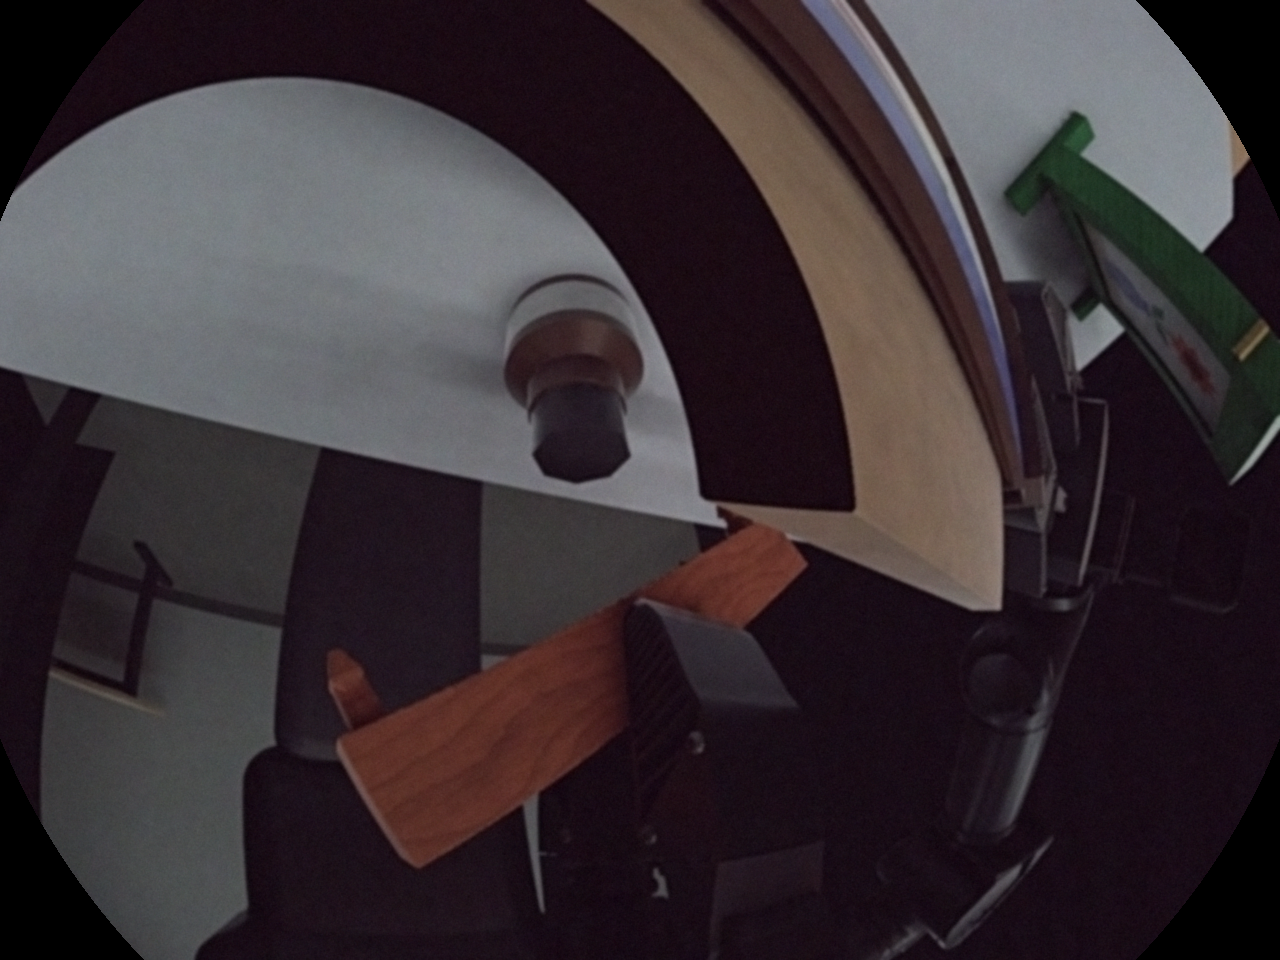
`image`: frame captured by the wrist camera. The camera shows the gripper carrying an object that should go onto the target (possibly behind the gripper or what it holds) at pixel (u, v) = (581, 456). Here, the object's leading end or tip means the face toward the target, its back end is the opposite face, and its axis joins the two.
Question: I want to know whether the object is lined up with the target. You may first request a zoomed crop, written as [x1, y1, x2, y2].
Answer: [290, 210, 890, 810]
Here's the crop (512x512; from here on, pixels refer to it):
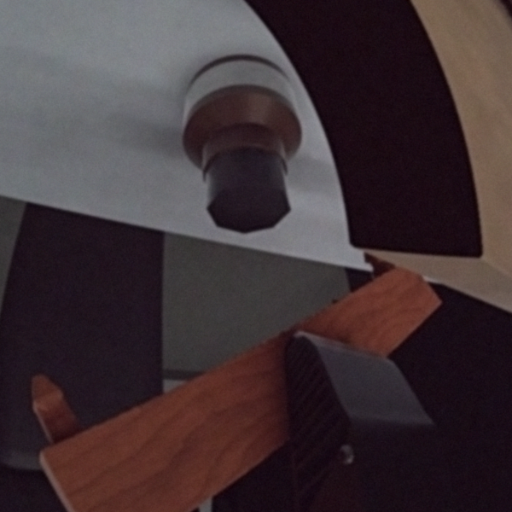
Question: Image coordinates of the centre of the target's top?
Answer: (249, 210)
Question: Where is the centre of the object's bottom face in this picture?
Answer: (255, 292)
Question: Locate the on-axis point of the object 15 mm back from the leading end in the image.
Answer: (281, 331)
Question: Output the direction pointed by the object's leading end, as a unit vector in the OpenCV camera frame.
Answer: [-0.56, -0.79, 0.27]
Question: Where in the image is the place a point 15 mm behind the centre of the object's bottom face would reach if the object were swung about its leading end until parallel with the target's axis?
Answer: (260, 336)
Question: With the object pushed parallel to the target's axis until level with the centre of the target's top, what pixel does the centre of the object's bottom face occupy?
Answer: (247, 204)
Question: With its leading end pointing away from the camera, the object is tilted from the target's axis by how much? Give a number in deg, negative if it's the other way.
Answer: -12
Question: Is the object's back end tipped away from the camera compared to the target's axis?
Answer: Yes
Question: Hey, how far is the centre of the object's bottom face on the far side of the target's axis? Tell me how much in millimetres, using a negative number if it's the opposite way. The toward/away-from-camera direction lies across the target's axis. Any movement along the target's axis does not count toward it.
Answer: -3.6
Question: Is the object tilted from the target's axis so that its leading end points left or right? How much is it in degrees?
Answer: Left, 26°
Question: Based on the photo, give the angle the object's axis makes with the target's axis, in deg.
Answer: 29°
